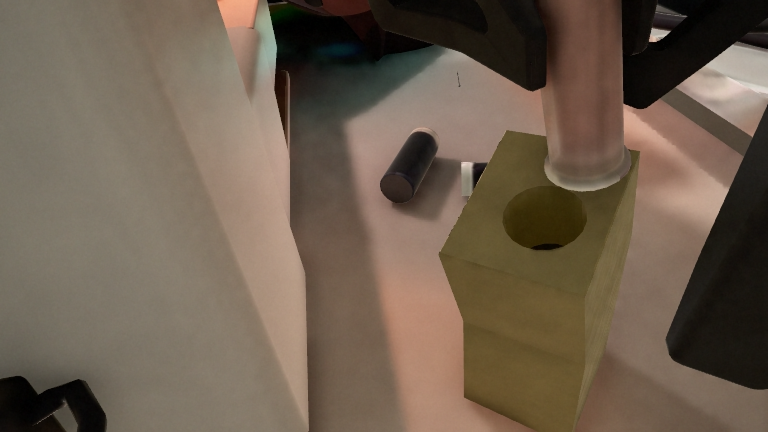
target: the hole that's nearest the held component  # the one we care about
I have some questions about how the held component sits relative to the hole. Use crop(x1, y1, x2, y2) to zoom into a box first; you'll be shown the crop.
crop(358, 0, 768, 410)
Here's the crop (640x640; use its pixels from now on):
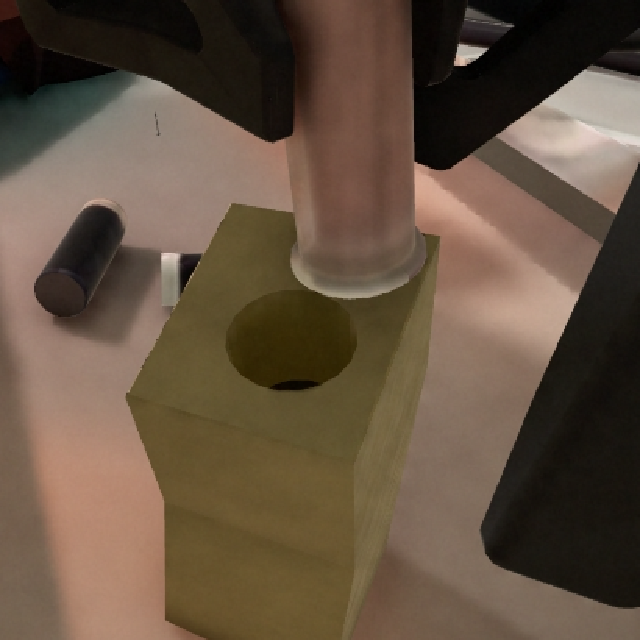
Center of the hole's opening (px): (289, 338)
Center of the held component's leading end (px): (357, 260)
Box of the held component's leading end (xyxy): [292, 222, 426, 302]
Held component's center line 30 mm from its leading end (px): (343, 69)
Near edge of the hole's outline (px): (291, 391)
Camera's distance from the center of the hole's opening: 14.2 cm
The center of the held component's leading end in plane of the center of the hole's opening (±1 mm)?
No
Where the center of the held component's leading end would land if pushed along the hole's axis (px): (357, 326)
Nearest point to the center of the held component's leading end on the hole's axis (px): (283, 274)
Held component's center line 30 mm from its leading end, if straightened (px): (356, 89)
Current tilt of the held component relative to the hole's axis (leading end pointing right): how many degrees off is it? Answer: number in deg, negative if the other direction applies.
2
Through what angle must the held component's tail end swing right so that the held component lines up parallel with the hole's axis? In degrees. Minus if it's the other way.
2
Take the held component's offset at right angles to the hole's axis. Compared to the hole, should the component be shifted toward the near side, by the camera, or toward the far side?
Toward the near side, 1.8 mm.
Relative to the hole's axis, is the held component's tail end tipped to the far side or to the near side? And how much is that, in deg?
Far side, 9 degrees
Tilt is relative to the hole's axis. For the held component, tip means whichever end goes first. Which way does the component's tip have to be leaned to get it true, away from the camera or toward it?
Away
